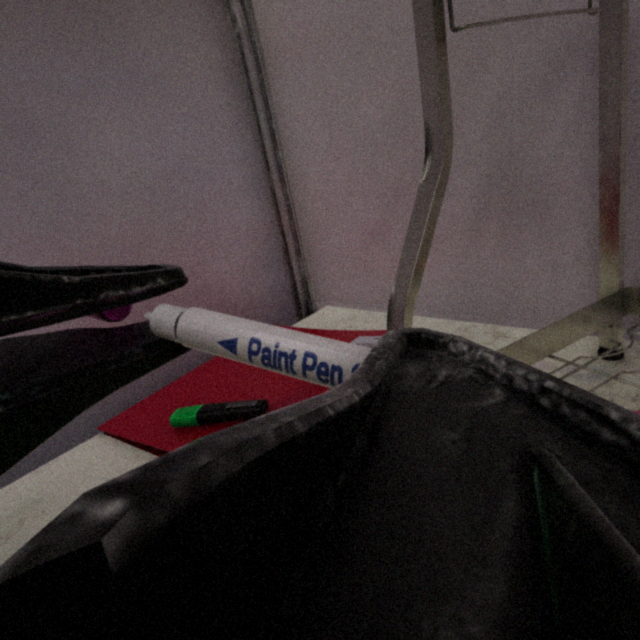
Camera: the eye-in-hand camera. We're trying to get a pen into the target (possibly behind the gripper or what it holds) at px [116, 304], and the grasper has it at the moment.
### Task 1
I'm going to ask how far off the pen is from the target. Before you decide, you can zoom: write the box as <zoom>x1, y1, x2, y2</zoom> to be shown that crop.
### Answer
<zoom>0, 120, 280, 400</zoom>
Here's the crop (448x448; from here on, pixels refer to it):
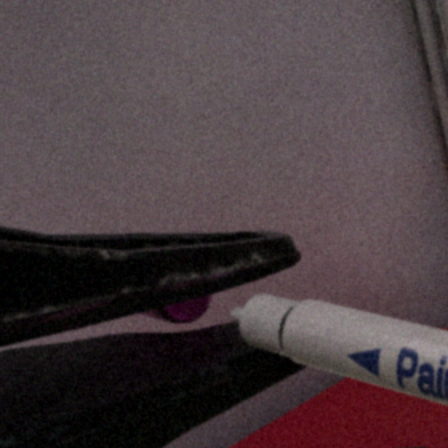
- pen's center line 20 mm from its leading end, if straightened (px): x=313, y=330
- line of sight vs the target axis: 28°
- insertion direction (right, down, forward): [-0.77, -0.12, 0.63]
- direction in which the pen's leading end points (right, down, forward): [-0.88, -0.19, 0.44]
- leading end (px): x=233, y=313
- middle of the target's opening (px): x=185, y=295
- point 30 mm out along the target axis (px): x=280, y=314
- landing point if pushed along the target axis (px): x=142, y=293
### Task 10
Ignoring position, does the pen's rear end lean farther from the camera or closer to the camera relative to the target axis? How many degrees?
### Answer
13° farther
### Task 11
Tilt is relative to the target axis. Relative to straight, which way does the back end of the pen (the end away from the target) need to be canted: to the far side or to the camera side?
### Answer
Camera side
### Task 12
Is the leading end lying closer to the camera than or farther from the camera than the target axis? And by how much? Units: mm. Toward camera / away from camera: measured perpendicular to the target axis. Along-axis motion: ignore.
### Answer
8 mm closer
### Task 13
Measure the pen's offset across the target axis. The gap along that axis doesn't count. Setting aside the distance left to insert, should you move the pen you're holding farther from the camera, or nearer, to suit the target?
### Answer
Farther
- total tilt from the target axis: 13°
